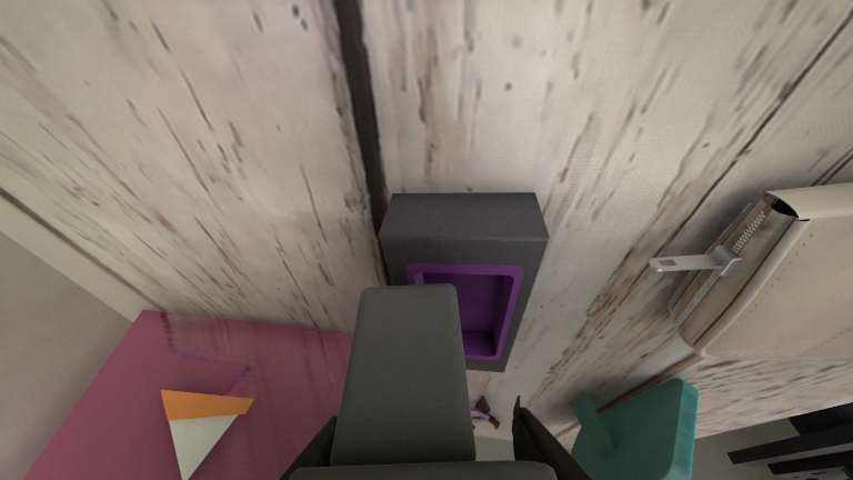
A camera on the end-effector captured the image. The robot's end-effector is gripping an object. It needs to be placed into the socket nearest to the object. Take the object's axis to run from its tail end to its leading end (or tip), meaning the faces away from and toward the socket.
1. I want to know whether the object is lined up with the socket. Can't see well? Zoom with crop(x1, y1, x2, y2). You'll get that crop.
crop(230, 80, 630, 480)
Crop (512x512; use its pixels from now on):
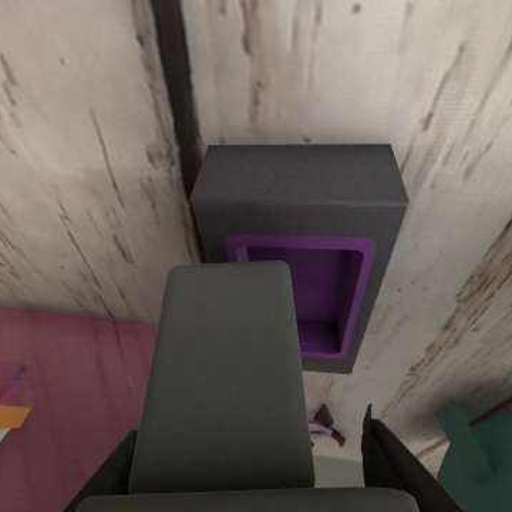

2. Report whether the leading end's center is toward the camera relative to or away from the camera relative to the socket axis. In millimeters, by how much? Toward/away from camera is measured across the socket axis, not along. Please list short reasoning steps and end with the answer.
Leading end at (237, 317), socket at (296, 309)
Gap along the axis ≈ 6.7 mm
Pushed straight in, it lands at (239, 300)
Its miss has a component of 4.2 px toward the camera
Scale that way ≈ 1.36 px/mm
Offset = 4.2 / 1.36 = 3.1 mm
=> 3.1 mm toward

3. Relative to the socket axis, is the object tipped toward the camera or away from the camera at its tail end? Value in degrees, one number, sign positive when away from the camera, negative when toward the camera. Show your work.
If it were straight, the object would be seen about 63° from end-on
It's seen about 63° from end-on
Its tail end leans 63 - 63 = 0°
=> 0

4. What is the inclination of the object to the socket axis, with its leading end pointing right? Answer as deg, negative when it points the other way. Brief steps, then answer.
Leading end at (237, 317)
30 mm back along its center line: (236, 412)
If it were straight, that would be at (223, 412)
The difference has a component of 13.1 px right
At about 3.39 px/mm, that's 13.1 / 3.39 = 3.9 mm
Its tail end leans asin(3.9 / 30) = 7° that way, so its leading end points left
=> -7

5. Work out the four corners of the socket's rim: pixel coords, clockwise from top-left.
(234, 245), (365, 250), (339, 354), (253, 348)

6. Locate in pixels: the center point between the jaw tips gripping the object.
(255, 442)

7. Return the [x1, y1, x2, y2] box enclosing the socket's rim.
[234, 245, 365, 354]

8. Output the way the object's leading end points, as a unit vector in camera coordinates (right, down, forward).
[-0.02, -0.70, 0.71]

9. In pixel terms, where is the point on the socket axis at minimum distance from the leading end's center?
(296, 327)
